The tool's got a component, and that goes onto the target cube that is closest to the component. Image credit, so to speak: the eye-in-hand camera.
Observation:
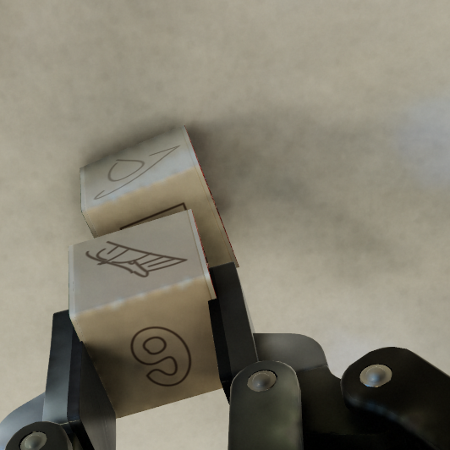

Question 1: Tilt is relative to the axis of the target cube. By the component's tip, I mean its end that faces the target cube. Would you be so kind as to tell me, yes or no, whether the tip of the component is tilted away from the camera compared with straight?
No

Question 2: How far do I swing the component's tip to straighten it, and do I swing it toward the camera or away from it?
4°, away from the camera

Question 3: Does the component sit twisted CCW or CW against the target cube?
It sits twisted 5° CW.

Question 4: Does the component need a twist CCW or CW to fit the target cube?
It needs a 5° twist CCW.

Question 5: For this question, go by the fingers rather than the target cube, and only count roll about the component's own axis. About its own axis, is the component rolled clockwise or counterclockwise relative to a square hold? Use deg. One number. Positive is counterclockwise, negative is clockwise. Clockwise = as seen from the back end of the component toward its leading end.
-1

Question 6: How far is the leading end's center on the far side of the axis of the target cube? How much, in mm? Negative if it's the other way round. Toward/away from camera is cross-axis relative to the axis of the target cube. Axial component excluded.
6.3

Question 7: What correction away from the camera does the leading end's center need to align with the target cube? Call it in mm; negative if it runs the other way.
-6.3
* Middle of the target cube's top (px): (162, 240)
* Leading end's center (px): (147, 278)
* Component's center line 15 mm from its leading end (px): (153, 313)
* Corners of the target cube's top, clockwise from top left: (80, 211), (199, 163), (240, 268), (129, 311)
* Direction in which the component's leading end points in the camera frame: [-0.10, -0.54, 0.83]
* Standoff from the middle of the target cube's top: 5.6 mm
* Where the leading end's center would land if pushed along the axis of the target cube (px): (146, 267)
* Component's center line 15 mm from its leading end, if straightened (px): (153, 309)
